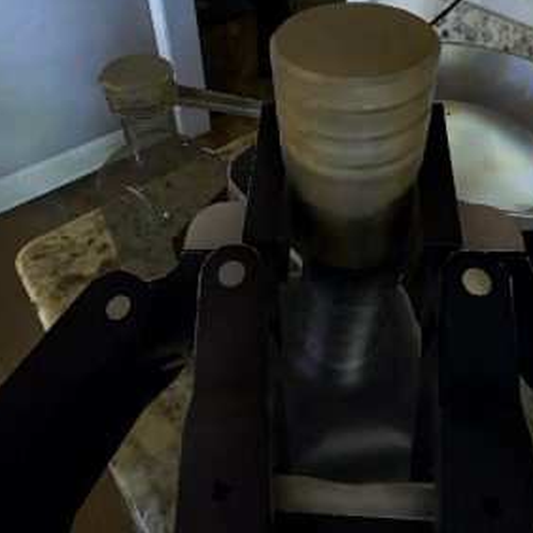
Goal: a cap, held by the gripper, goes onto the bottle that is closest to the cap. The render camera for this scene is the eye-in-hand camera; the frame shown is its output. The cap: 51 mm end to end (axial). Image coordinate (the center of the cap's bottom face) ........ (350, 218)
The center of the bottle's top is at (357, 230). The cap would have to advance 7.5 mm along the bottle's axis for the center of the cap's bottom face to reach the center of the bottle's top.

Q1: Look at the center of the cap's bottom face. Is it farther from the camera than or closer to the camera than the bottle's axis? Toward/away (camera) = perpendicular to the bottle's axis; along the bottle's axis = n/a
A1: closer
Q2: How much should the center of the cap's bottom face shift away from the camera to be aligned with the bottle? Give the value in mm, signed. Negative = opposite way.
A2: 2.8
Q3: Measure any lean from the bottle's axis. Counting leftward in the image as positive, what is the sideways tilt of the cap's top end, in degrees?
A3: 5°
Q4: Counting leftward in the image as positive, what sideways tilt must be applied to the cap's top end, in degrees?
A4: -5°
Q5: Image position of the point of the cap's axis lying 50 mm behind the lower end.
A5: (354, 40)
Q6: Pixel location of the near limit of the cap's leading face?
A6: (340, 268)
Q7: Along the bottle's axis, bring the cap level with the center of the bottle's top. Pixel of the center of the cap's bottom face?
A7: (347, 236)
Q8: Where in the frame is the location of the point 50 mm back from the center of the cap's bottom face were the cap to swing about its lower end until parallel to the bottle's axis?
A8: (379, 41)
